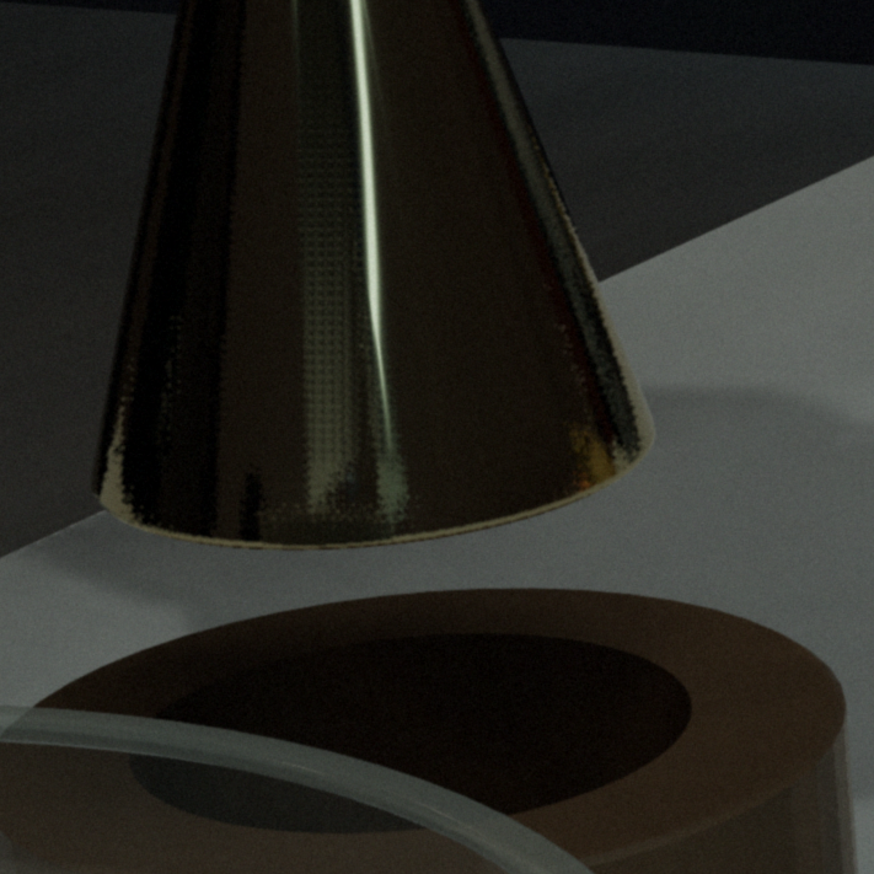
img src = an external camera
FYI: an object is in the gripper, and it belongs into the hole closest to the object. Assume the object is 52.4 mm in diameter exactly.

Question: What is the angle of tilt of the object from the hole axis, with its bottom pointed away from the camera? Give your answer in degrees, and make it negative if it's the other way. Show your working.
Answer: If it were straight, the object would be seen about 73° from end-on
It's seen about 72° from end-on
Its tail end leans 73 - 72 = 1° closer to the camera, so its bottom points farther from the camera
=> +1

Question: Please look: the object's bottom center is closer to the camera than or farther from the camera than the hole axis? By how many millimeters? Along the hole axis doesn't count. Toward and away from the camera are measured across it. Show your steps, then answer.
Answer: Bottom at (373, 457), hole at (410, 728)
Gap along the axis ≈ 27.0 mm
Pushed straight in, it lands at (401, 730)
Its miss has a component of 0.9 px closer to the camera
Scale that way ≈ 3.61 px/mm
Offset = 0.9 / 3.61 = 0.2 mm
=> 0.2 mm closer

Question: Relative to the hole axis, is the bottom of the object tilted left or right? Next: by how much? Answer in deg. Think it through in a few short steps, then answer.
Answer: Bottom at (373, 457)
30 mm back along its center line: (341, 142)
If it were straight, that would be at (340, 141)
The difference has a component of 1.1 px right
At about 11.06 px/mm, that's 1.1 / 11.06 = 0.1 mm
Its tail end leans asin(0.1 / 30) = 0° that way
=> 0°

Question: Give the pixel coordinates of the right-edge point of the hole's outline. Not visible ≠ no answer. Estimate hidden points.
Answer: (690, 699)

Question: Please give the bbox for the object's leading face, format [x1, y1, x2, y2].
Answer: [91, 372, 655, 551]

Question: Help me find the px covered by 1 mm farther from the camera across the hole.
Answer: 3.6

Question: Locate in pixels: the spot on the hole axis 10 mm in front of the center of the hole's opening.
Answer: (399, 628)

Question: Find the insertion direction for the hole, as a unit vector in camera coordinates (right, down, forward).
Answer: [0.09, 0.93, 0.35]

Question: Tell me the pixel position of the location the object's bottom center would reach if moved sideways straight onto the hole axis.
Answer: (382, 455)
